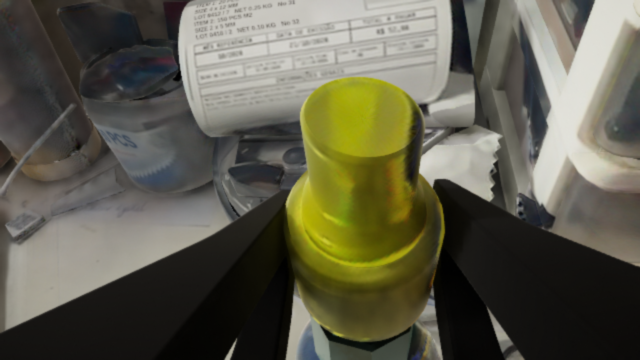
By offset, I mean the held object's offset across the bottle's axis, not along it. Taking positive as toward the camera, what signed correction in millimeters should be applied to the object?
+2.2 mm
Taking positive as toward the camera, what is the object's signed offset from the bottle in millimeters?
-2.2 mm
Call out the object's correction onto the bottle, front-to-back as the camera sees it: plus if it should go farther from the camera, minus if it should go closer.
-2.2 mm
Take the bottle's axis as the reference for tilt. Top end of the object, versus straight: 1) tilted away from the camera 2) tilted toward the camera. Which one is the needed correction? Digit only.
1
